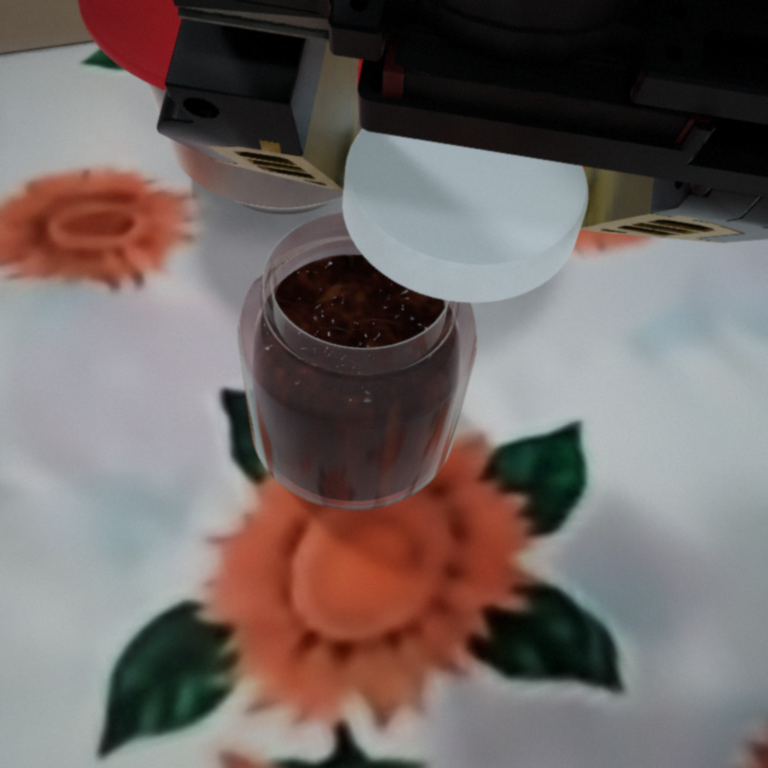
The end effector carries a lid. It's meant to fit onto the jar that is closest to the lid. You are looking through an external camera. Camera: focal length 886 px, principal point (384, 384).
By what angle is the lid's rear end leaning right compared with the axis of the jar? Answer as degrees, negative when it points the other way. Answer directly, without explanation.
1

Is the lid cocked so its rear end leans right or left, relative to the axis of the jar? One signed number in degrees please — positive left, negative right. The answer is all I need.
-1

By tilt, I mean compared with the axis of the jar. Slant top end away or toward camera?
away

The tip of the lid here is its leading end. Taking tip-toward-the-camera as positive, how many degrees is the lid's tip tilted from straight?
-5 degrees
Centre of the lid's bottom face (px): (461, 207)
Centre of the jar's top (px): (361, 276)
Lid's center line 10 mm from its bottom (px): (467, 177)
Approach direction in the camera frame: [-0.06, 0.60, 0.80]

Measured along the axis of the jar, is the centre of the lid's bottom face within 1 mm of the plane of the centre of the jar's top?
No
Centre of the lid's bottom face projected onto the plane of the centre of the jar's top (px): (448, 281)
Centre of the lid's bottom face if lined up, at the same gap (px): (365, 201)
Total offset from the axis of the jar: 0.0228 m
